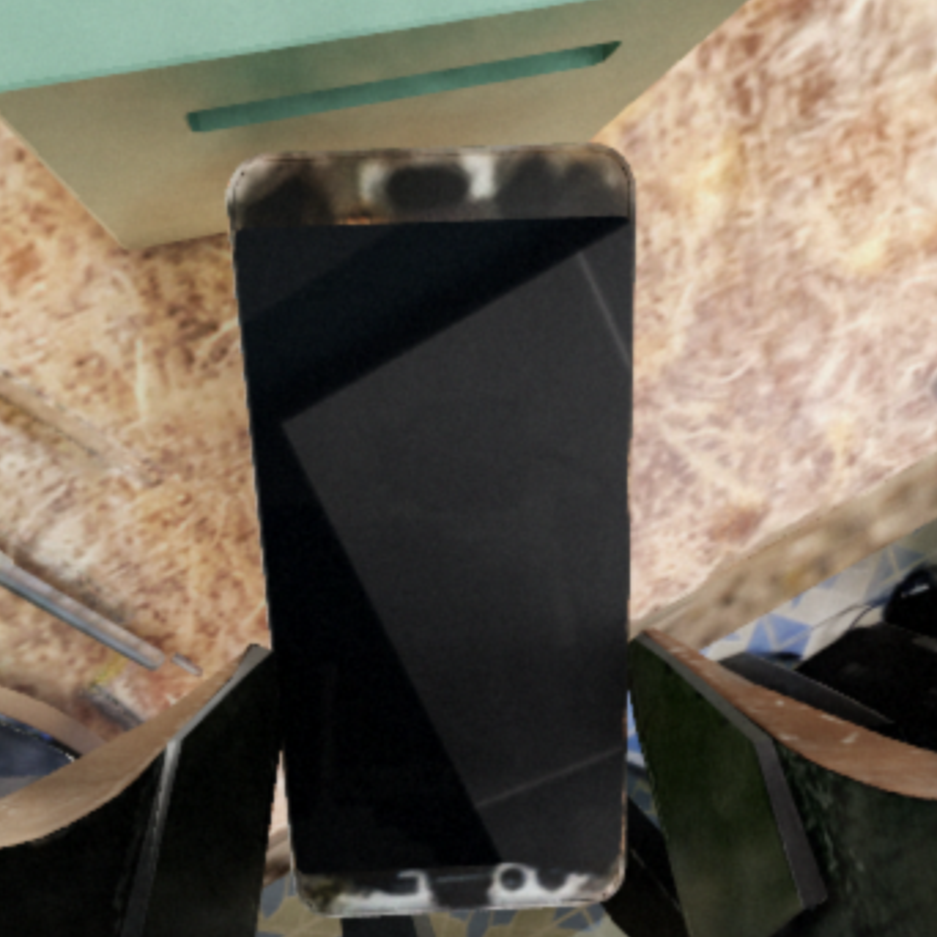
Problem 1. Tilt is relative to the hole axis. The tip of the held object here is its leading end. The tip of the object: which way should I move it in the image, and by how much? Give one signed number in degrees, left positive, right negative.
10°

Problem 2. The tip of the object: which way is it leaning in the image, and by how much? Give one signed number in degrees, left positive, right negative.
-10°

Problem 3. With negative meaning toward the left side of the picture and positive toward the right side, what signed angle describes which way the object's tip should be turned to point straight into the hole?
-10°

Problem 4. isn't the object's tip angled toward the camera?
no

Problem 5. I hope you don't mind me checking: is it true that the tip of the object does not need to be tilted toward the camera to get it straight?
No

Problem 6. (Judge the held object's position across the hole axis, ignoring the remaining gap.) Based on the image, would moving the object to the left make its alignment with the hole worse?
No

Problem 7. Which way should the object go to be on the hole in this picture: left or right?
left

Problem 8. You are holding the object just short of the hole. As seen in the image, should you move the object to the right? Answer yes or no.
No

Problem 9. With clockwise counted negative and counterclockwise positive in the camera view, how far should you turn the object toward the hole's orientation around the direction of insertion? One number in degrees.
-11°

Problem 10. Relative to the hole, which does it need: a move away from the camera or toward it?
toward

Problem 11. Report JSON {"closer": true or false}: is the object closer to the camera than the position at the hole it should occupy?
{"closer": false}

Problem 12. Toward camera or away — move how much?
5 mm toward the camera.
